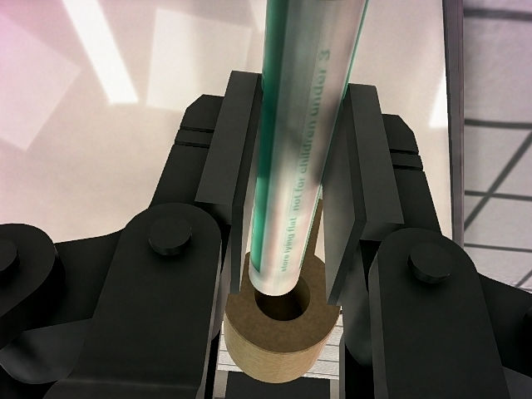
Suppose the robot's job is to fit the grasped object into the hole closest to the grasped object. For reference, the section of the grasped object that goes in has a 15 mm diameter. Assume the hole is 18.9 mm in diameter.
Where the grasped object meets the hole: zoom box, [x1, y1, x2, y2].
[180, 120, 420, 360]
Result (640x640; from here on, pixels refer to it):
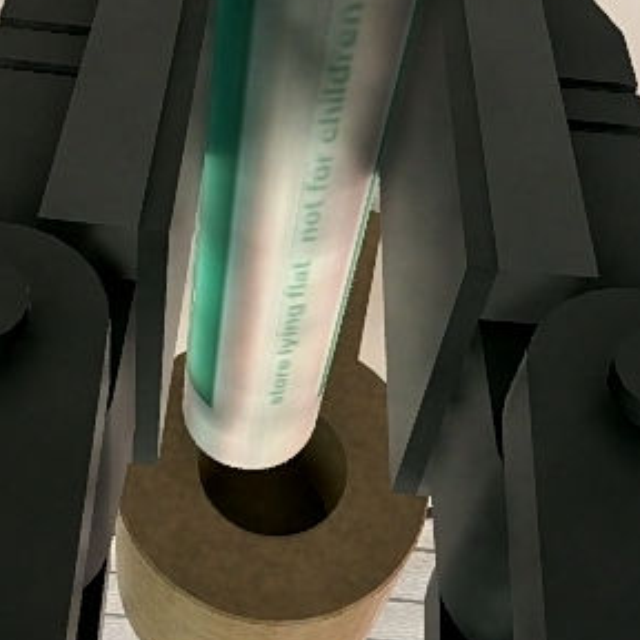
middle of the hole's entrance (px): (272, 464)
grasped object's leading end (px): (248, 413)
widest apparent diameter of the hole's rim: 151 px
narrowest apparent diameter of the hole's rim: 137 px
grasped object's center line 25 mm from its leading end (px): (269, 285)
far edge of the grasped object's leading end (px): (260, 358)
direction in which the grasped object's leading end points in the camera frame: [-0.07, 0.63, 0.77]
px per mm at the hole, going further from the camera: 7.3
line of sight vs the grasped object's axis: 30°
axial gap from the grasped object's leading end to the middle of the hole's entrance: 17.3 mm
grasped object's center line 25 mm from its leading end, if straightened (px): (269, 293)
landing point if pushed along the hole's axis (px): (237, 477)
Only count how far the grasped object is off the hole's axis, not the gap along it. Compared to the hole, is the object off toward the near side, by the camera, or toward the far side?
Toward the near side, 2.7 mm.
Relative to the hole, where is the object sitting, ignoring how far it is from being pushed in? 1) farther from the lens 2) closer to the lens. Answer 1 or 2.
2
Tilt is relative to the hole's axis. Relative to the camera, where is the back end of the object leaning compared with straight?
Away from the camera
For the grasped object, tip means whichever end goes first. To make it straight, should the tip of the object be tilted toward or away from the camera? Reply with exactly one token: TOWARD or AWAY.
AWAY
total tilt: 2°
